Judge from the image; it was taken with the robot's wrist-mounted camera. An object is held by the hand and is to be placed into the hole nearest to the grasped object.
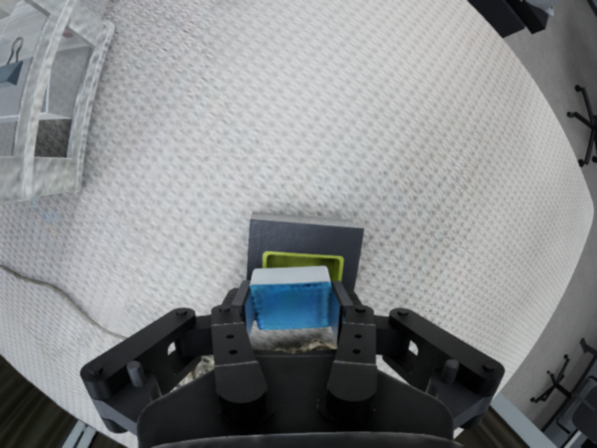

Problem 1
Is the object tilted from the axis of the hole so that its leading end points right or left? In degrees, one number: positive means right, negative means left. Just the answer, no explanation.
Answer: 8
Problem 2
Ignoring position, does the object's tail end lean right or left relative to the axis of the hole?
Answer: Left
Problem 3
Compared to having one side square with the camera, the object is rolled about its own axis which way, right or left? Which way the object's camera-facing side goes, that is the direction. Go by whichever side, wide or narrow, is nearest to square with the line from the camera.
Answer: Left
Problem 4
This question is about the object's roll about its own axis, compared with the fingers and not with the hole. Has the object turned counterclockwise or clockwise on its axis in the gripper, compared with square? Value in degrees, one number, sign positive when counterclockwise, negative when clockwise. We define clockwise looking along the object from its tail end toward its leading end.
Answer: 4
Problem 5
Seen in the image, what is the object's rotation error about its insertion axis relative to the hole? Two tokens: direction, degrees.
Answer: anticlockwise 9
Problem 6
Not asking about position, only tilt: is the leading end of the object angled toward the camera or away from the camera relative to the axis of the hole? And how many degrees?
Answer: Toward, 8 degrees
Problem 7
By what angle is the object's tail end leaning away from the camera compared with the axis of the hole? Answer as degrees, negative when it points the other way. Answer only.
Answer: 8
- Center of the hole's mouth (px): (302, 282)
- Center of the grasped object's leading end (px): (292, 288)
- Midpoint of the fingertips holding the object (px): (291, 299)
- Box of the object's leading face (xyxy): [253, 264, 328, 310]
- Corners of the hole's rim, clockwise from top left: (267, 254), (341, 258), (334, 307), (263, 305)
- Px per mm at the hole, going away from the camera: 1.4
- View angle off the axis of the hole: 24 degrees
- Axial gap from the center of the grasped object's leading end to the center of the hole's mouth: 7.4 mm
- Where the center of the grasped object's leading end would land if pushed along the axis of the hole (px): (290, 284)
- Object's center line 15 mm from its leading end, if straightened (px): (295, 299)
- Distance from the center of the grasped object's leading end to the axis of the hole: 7.6 mm
